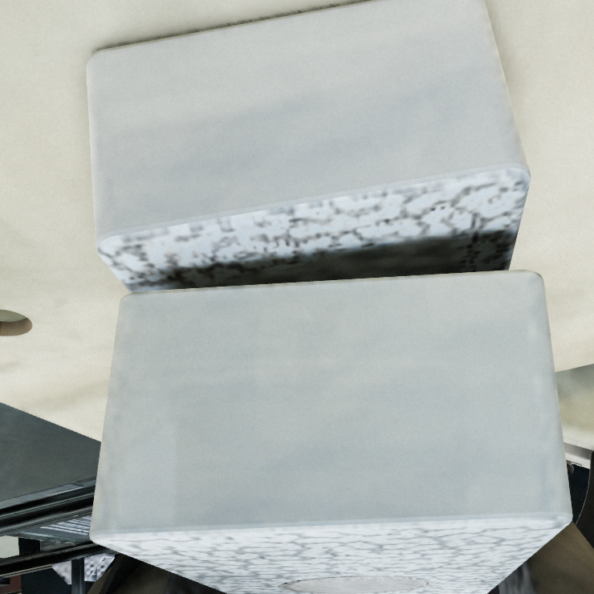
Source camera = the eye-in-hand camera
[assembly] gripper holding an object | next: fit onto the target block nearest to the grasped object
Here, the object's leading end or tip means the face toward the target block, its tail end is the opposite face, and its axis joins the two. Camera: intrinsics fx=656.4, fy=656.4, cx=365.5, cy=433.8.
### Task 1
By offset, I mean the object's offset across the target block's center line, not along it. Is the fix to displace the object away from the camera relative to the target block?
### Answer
No
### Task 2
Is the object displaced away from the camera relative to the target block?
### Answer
Yes
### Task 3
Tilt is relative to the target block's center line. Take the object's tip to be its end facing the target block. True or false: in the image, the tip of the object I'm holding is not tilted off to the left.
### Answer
True
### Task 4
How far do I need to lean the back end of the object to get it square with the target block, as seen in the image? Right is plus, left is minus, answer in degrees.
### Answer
6.2°
